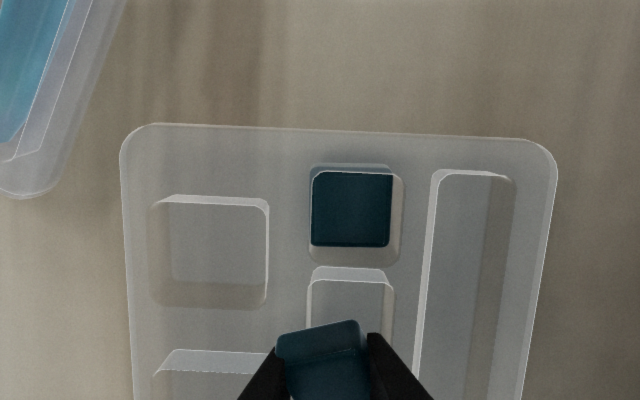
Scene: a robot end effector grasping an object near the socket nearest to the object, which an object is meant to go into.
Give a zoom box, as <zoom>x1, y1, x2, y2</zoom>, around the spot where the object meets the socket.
<zoom>220, 160, 460, 400</zoom>
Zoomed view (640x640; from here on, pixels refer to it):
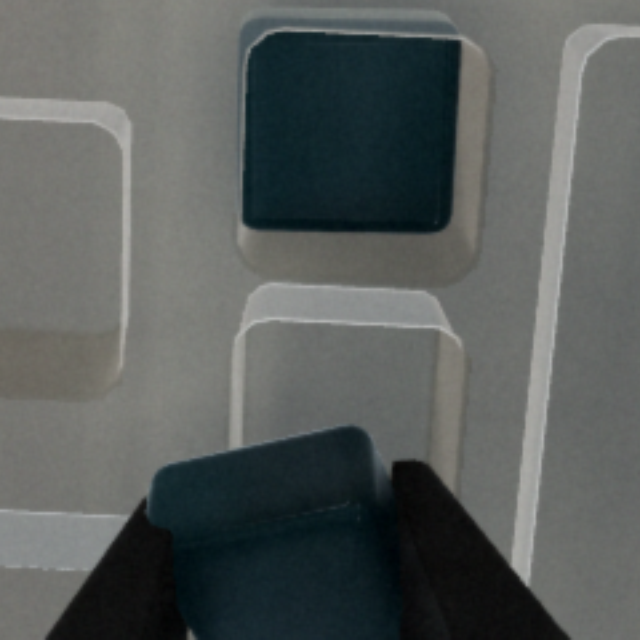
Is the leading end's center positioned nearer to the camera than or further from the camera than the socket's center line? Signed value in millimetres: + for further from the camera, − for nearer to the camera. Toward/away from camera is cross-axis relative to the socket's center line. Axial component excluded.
+3.5
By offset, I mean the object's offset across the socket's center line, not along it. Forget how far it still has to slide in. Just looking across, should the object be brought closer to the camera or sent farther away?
closer
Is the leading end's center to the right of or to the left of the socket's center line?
Left
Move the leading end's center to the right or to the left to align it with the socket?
Right
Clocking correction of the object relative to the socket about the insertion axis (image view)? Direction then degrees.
CW 21.5 deg
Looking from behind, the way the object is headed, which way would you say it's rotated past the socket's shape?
Counterclockwise.
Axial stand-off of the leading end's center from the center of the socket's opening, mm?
6.3 mm
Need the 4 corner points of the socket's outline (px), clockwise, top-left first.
(232, 319), (471, 331), (451, 551), (223, 539)
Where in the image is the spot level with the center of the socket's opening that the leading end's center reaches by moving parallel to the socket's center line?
(291, 472)
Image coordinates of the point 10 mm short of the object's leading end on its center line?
(289, 605)
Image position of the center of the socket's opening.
(344, 438)
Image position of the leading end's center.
(291, 508)
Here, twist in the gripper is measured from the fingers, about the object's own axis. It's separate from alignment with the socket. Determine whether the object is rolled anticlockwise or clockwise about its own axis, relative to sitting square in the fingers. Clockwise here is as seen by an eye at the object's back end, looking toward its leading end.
Anticlockwise
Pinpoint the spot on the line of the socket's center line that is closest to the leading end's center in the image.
(347, 472)
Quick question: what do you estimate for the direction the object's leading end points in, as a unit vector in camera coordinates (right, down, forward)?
[0.03, -0.53, 0.85]
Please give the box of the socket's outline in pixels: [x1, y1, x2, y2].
[223, 319, 471, 551]
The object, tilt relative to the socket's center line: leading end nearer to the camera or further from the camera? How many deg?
Nearer, 18.7°
